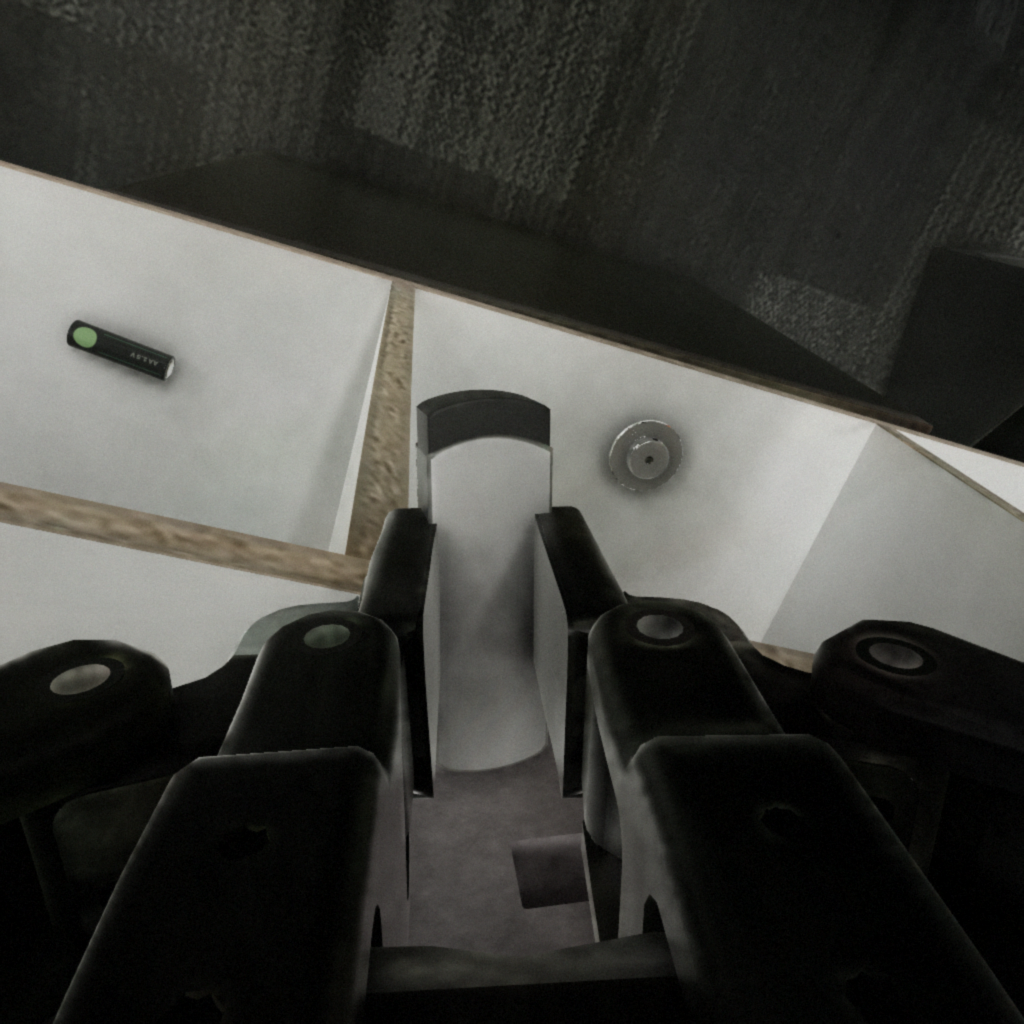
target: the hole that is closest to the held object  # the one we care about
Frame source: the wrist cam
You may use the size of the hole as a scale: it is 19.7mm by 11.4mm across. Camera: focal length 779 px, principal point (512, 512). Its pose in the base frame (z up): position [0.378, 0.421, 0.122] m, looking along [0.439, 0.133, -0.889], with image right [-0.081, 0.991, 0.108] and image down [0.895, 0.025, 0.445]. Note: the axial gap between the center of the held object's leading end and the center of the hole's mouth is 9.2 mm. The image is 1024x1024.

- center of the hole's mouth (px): (582, 865)
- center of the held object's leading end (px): (485, 753)
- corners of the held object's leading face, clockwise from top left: (431, 745), (524, 730), (541, 762), (443, 779)
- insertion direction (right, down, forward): [-0.02, 0.89, 0.45]
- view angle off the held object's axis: 56°
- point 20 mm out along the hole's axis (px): (592, 761)
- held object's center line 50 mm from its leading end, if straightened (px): (488, 451)
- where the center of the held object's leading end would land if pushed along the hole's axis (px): (485, 797)
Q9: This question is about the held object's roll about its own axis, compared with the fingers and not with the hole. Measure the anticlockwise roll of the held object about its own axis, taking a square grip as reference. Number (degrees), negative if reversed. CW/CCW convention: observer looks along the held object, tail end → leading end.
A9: 13
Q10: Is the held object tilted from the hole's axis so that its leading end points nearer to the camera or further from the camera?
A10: nearer
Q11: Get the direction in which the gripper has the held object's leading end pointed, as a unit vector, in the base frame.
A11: [0.98, 0.06, 0.17]
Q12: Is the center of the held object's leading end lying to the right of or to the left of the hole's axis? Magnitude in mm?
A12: left, 15 mm
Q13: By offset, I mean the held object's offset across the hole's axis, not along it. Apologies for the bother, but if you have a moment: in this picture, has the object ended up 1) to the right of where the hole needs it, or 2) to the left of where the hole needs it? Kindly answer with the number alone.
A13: 2
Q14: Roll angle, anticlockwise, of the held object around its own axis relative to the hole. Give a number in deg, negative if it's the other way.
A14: 7
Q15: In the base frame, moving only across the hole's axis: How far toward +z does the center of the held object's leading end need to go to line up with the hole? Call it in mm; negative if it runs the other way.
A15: 14
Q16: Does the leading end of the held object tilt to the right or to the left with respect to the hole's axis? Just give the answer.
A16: right
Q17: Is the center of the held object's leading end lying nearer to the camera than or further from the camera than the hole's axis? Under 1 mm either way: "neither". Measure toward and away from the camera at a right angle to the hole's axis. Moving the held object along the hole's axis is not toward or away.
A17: further
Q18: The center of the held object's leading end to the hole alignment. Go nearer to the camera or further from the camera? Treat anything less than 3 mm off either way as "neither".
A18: nearer
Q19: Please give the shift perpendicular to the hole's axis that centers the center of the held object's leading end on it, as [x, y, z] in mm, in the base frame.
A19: [-0.8, 13.0, 13.9]
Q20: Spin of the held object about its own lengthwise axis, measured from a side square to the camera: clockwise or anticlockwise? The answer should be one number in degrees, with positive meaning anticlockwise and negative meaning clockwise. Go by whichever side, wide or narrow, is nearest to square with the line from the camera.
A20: 14
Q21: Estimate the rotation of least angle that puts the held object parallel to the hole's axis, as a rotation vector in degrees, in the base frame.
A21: [-1, 10, 0]
